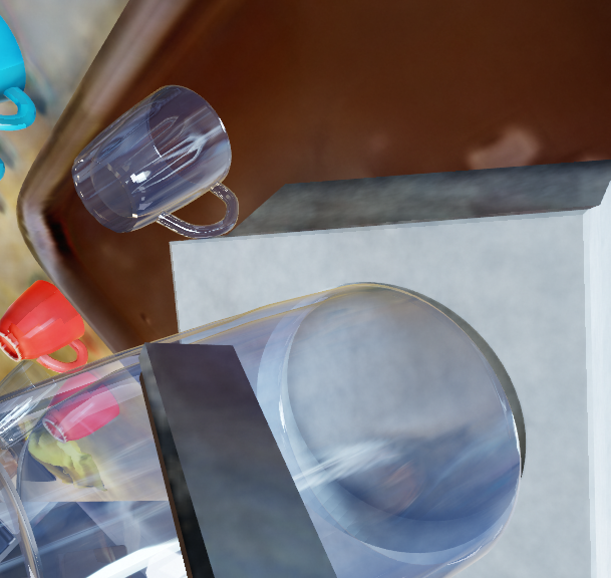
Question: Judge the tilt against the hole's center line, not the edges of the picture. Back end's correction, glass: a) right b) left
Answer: a
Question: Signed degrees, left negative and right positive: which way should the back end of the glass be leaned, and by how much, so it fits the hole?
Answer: +15°
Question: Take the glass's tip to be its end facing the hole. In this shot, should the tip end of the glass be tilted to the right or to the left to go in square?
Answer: It should be tilted to the left.
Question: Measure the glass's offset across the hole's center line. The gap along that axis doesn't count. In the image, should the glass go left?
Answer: Yes
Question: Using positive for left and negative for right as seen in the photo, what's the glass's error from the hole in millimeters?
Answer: -6.1 mm
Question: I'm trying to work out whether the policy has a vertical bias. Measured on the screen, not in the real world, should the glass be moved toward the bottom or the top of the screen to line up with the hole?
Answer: Bottom
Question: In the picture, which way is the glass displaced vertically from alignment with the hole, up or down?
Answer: Up
